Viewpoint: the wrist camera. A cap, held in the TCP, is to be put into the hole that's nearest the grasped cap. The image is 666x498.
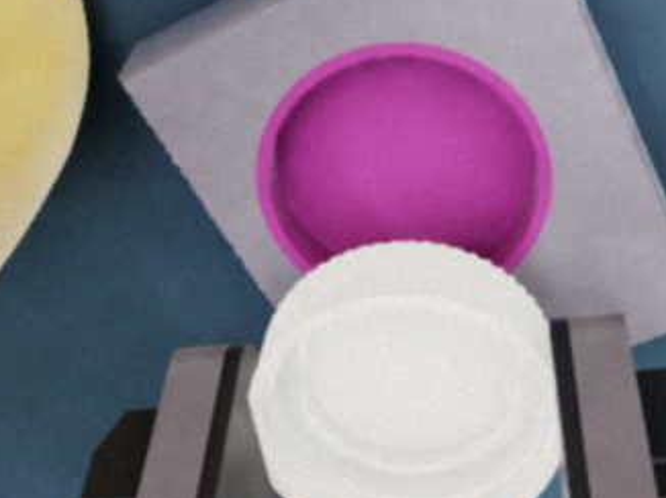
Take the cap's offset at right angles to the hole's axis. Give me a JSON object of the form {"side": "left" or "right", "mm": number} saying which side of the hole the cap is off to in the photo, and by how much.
{"side": "right", "mm": 2}
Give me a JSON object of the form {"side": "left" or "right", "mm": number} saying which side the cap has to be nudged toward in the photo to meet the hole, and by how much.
{"side": "left", "mm": 2}
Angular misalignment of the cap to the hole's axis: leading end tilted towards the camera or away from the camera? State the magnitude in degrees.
0°
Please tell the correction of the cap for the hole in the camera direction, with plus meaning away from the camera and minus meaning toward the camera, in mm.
-7 mm
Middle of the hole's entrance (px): (404,186)
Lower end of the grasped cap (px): (410,363)
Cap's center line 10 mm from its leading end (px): (406,426)
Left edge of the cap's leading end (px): (264,354)
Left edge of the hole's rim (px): (268,178)
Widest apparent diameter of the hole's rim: 271 px
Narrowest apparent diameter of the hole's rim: 244 px
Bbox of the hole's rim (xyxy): [268, 55, 539, 301]
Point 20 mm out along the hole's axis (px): (398,278)
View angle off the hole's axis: 27°
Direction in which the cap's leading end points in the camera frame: [0.02, -0.60, 0.80]
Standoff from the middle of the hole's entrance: 25 mm
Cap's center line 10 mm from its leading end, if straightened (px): (408,425)
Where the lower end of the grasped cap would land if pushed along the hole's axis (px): (416,238)
